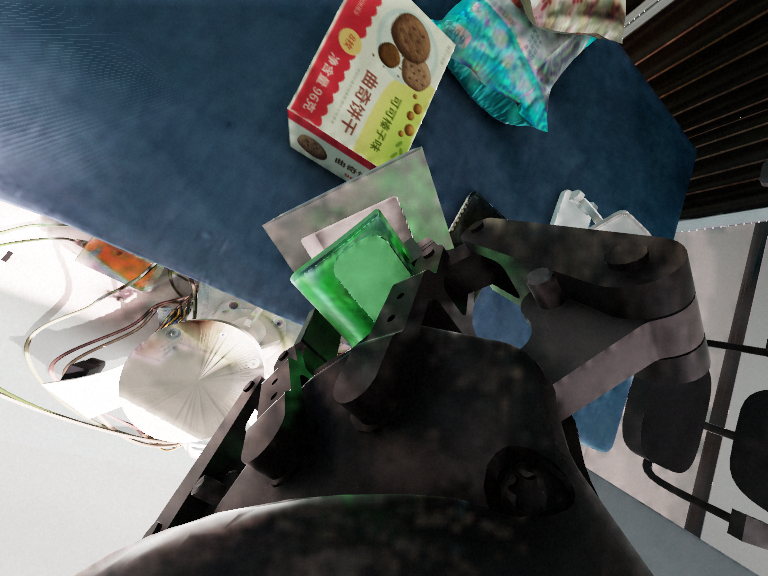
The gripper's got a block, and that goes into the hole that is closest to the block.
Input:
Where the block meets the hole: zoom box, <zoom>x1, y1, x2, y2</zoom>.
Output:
<zoom>250, 130, 480, 360</zoom>
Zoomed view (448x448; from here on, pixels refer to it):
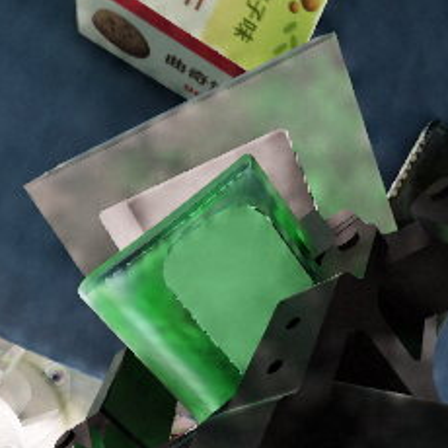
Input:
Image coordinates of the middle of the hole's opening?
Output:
[236, 268]
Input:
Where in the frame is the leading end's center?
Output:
[234, 299]
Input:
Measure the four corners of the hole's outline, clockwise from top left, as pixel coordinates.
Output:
[97, 213], [285, 125], [359, 316], [199, 378]
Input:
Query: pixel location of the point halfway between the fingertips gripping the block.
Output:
[233, 309]
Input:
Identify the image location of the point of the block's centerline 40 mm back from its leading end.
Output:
[227, 355]
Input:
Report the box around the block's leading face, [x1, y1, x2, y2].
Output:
[91, 150, 371, 419]
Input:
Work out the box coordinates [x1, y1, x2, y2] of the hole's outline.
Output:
[97, 125, 359, 378]
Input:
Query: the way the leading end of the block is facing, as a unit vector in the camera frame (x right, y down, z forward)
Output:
[-0.01, -0.36, 0.93]
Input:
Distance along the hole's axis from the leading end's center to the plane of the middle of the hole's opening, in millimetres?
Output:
13 mm
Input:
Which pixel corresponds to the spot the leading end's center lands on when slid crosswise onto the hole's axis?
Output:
[235, 283]
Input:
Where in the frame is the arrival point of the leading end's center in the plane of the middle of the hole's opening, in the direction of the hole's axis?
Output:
[235, 282]
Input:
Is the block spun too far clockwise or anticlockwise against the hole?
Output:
anticlockwise
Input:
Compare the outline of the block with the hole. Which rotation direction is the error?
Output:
Counterclockwise
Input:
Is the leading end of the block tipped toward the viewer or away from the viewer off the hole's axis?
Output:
away
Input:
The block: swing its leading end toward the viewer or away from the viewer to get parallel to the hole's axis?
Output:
toward
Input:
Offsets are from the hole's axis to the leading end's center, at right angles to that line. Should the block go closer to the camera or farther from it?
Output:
Closer
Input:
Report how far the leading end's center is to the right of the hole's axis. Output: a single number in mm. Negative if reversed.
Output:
0
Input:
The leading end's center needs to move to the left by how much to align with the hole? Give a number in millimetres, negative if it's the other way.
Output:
0
